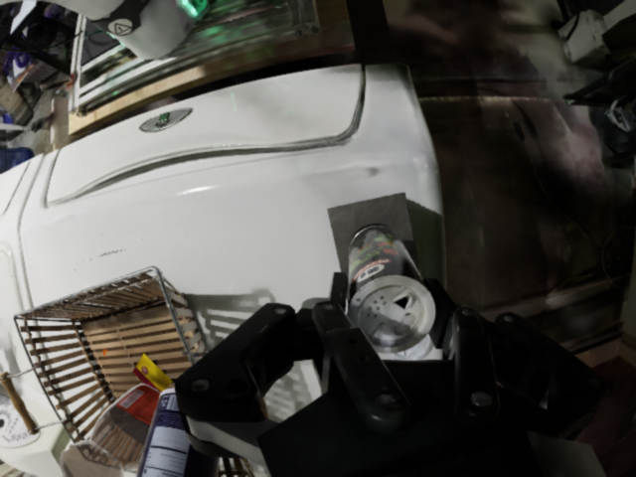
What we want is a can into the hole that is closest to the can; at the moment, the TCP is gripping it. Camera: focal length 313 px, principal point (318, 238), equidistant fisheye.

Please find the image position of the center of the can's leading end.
(376, 252)

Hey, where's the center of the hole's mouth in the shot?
(375, 250)

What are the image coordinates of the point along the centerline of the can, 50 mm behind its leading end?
(383, 280)

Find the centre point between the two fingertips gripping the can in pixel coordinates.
(383, 289)

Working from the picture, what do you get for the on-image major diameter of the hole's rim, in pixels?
53 px

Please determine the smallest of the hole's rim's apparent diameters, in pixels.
52 px

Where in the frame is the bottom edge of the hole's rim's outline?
(374, 276)

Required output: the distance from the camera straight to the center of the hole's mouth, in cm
25.6 cm

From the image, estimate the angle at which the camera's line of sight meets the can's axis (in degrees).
19°

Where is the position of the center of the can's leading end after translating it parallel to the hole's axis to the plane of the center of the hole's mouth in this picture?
(374, 246)

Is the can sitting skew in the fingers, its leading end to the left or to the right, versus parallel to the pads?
Right

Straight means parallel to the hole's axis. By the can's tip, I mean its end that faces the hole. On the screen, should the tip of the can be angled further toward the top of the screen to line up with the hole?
No

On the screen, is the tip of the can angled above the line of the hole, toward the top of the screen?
Yes

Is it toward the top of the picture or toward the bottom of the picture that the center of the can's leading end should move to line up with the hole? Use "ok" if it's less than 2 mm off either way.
Down

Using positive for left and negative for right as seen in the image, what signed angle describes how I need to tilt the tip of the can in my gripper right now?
-2°

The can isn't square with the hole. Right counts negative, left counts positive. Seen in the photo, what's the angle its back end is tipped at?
-2°
